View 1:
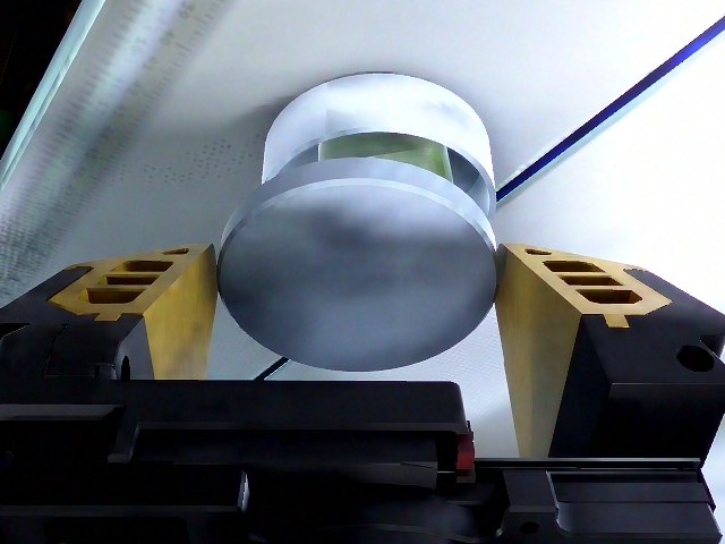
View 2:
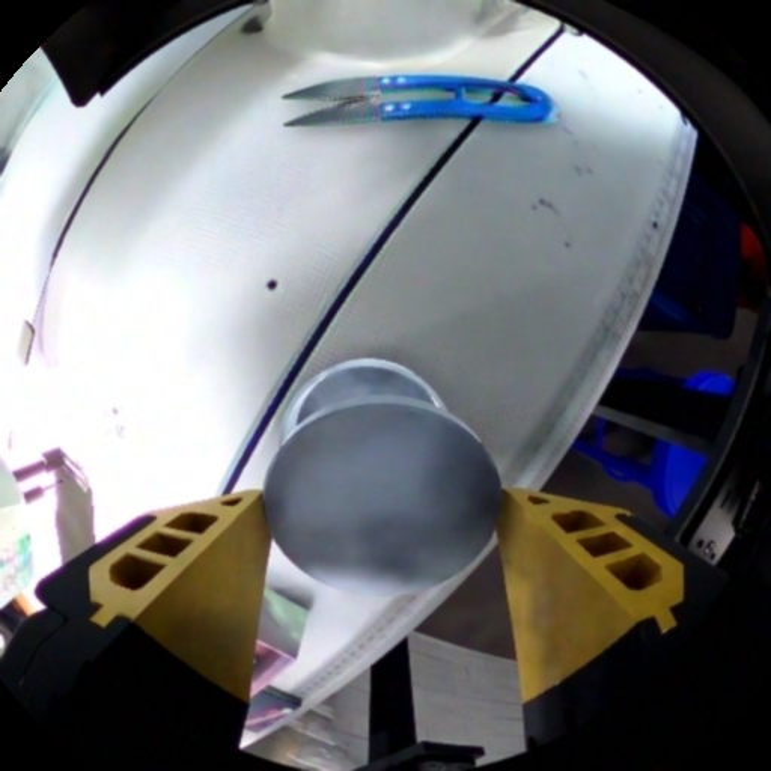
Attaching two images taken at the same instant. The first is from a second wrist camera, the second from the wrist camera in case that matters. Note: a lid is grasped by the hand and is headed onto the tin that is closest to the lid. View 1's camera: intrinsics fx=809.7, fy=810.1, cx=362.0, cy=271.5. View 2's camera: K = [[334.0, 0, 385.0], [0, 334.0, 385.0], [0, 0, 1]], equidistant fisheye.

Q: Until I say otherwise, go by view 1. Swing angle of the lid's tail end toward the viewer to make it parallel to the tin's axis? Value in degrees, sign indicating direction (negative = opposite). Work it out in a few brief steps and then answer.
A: If it were straight, the lid would be seen about 54° from end-on
It's seen about 46° from end-on
Its tail end leans 54 - 46 = 8° toward the viewer, so its leading end points away from the viewer
Final answer: -8
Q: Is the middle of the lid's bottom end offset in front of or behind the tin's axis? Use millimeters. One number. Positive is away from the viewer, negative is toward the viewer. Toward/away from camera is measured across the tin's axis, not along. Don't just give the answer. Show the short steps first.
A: View 1: leading end at x=358, y=265, tin at x=378, y=211
View 2: leading end at x=382, y=505, tin at x=366, y=451
Let g be the gap along the axis, d the offset away from view 1's camera, and s the offset to the right in view 1
s ≈ -5.2 mm
In view 1 it looks 13.3 mm out along the axis: 0.77 g + 0.64 d + 0.01 s = 13.3
In view 2 it looks 15.3 mm out along the axis: 0.31 g - 0.93 d + 0.19 s = 15.3
Solving: g = 25.0 mm, d = -9.2 mm
Final answer: -9.2
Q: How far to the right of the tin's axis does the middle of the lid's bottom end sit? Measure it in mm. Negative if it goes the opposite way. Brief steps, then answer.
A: Leading end at x=358, y=265, tin at x=378, y=211
Gap along the axis ≈ 24.9 mm
Pushed straight on, it lands at x=358, y=190
Its miss has a component of 19.3 px to the left
Scale that way ≈ 3.7 px/mm
Offset = 19.3 / 3.7 = 5.2 mm
Final answer: -5.2
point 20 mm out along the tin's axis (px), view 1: x=378, y=271
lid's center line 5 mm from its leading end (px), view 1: x=358, y=280
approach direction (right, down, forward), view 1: [0.00, -0.81, 0.58]
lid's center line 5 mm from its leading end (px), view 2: x=382, y=515
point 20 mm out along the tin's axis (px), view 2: x=363, y=472
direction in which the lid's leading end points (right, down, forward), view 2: [-0.01, -0.26, 0.97]
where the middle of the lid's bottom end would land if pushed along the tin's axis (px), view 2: x=382, y=474
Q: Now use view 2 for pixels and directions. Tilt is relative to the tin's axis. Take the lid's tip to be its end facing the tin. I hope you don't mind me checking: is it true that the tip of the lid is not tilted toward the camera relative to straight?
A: No
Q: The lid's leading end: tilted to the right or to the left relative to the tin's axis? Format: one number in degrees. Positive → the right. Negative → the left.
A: -1
